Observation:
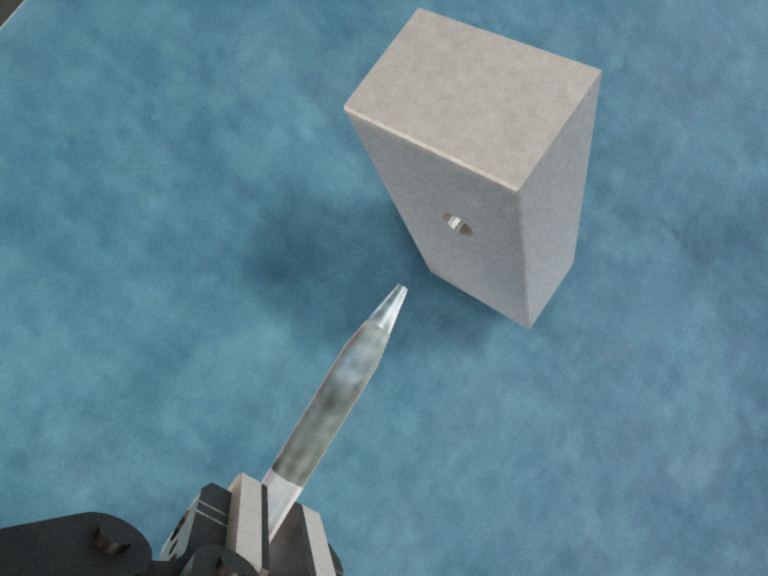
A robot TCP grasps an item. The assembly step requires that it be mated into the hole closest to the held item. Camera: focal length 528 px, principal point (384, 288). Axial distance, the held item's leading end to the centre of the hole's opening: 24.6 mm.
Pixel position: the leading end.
(402, 287)
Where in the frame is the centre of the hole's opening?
(457, 224)
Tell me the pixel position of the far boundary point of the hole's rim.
(454, 229)
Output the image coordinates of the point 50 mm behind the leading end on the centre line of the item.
(297, 460)
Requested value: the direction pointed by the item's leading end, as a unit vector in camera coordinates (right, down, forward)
[0.51, -0.84, 0.19]
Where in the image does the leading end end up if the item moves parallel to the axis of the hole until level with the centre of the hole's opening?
(456, 212)
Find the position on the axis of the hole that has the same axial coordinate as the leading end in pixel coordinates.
(407, 295)
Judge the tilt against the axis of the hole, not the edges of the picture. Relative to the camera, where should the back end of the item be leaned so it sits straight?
Away from the camera
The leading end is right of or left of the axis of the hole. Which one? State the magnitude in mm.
Left, 2.4 mm
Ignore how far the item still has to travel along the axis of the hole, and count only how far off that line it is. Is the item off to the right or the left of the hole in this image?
The left
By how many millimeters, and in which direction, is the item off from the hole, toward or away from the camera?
8.5 mm toward the camera
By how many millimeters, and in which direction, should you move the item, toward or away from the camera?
8.5 mm away from the camera
